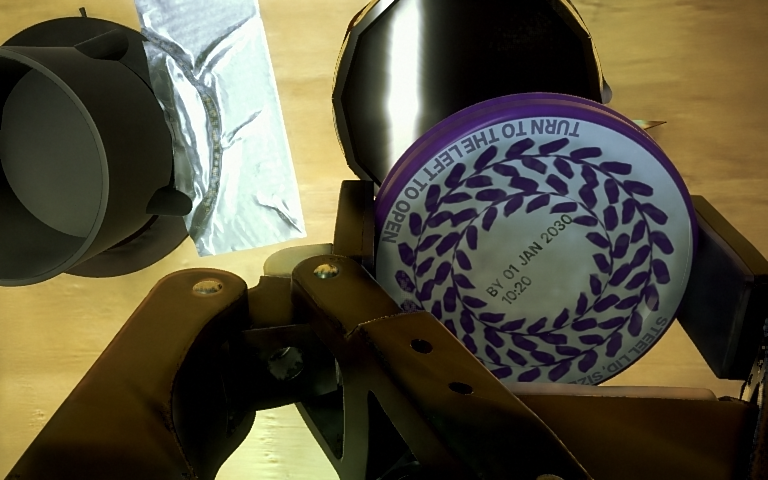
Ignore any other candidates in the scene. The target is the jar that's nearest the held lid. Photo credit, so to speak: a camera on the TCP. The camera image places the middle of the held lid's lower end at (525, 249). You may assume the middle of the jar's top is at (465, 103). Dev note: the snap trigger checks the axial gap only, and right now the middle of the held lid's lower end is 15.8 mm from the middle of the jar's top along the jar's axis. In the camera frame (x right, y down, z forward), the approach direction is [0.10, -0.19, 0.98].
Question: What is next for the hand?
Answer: Swing the held lid's tail end 6° left and 14° up in the image, pivoting on its leading end. Move the held lid 12.9 mm left and 29.6 mm up in the image. Then push it straight on.
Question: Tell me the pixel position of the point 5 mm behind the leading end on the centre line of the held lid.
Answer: (529, 260)
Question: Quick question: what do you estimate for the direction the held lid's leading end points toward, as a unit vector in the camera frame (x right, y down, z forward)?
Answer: [0.00, -0.42, 0.91]
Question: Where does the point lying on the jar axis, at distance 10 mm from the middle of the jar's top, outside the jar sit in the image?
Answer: (465, 104)
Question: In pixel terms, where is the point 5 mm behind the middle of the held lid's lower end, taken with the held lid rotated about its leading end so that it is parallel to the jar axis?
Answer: (526, 254)
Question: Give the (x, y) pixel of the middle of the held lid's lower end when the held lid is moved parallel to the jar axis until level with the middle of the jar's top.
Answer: (519, 235)
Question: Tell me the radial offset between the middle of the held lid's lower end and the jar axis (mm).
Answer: 32.3 mm
